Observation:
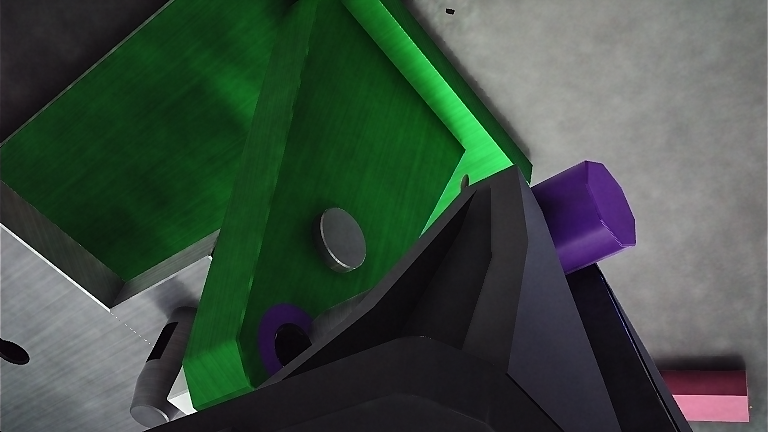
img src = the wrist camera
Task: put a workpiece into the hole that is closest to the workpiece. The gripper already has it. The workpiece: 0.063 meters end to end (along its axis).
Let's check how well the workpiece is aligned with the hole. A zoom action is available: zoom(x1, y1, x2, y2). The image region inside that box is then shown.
zoom(250, 290, 370, 410)
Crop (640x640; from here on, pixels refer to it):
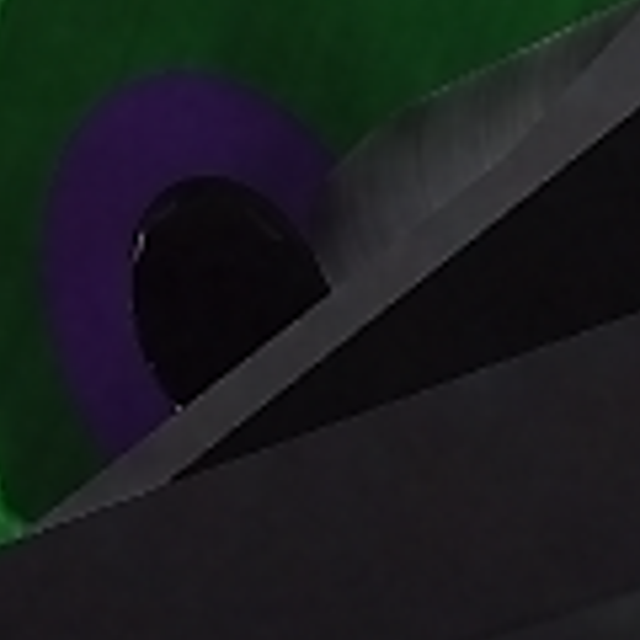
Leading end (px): x=363, y=249
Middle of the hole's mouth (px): x=234, y=316
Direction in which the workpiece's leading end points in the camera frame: [-0.75, 0.40, 0.54]
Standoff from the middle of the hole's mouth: 2.6 mm
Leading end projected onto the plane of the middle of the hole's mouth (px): x=312, y=272

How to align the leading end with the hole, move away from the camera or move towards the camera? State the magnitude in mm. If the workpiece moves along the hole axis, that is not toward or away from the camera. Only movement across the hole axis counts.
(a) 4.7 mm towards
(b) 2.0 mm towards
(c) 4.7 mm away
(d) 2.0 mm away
a

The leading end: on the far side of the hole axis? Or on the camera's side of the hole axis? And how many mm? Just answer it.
4.7 mm to the far side
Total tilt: 0°
